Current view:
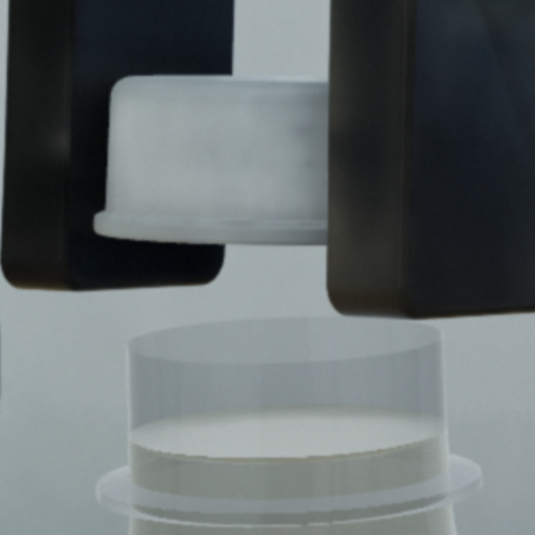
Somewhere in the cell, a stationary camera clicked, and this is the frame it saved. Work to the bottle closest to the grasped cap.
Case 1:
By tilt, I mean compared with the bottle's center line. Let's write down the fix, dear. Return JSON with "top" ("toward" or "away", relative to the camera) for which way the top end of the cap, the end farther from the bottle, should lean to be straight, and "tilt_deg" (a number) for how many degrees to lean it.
{"top": "toward", "tilt_deg": 3}
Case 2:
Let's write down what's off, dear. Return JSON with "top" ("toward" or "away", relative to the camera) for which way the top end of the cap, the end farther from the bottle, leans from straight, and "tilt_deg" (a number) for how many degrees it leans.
{"top": "away", "tilt_deg": 3}
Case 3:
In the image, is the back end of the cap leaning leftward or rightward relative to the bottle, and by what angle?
Rightward, 3°
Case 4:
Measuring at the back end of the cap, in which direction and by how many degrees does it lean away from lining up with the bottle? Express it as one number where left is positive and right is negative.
-3°
